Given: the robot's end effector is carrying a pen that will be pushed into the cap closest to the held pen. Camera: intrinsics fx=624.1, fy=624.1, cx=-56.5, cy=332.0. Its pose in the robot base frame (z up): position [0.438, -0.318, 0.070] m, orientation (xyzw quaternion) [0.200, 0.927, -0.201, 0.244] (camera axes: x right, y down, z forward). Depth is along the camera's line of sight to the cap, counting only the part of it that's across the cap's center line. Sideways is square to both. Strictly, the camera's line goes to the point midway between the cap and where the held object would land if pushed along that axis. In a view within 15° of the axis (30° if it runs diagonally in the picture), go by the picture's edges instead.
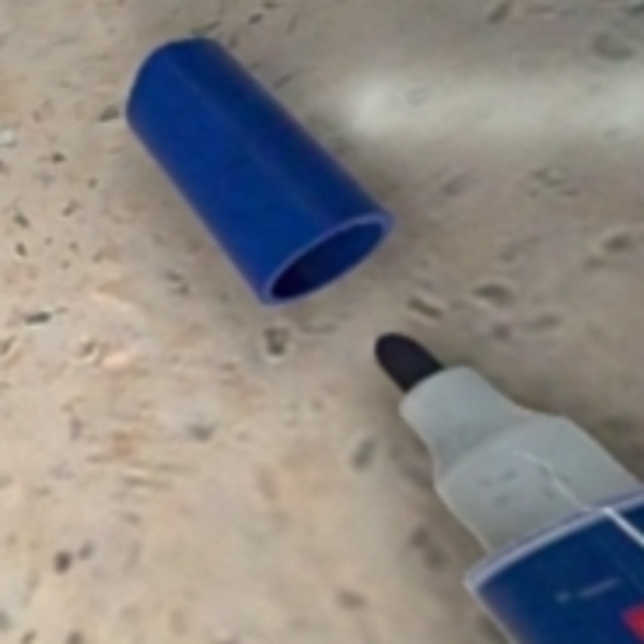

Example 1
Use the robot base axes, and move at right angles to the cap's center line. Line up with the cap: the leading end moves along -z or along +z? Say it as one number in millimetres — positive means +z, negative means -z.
+5.1
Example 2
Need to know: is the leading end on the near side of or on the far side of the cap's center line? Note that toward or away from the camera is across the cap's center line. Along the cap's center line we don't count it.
far side
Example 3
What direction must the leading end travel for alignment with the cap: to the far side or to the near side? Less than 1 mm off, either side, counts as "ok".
near side
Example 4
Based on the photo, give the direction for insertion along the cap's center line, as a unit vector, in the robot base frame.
[0.08, -1.00, -0.01]
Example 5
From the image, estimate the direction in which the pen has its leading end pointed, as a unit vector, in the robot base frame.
[0.10, -0.97, -0.24]
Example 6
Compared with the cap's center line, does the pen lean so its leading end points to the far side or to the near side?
far side
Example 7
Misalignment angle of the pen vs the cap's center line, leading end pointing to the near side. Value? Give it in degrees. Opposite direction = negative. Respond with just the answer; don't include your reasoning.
-13.1
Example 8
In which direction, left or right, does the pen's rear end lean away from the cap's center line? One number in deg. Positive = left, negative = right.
-3.4
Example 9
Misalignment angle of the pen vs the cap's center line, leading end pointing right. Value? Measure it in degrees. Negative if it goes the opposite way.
-3.4
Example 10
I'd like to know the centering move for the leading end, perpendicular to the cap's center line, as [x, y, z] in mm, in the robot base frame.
[0.3, 0.0, 5.1]
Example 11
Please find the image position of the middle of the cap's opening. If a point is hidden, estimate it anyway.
[325, 263]
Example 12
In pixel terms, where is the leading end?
[381, 336]
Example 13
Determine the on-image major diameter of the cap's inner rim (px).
129 px
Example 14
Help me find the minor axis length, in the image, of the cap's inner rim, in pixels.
38 px
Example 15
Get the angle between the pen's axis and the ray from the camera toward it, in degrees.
64.3°
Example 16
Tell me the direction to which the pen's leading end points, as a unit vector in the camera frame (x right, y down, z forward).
[-0.21, -0.70, 0.68]
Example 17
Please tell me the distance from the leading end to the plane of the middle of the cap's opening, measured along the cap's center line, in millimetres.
8.7 mm
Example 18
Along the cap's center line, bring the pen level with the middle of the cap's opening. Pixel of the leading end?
[330, 277]
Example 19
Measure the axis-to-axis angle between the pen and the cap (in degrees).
13.6°
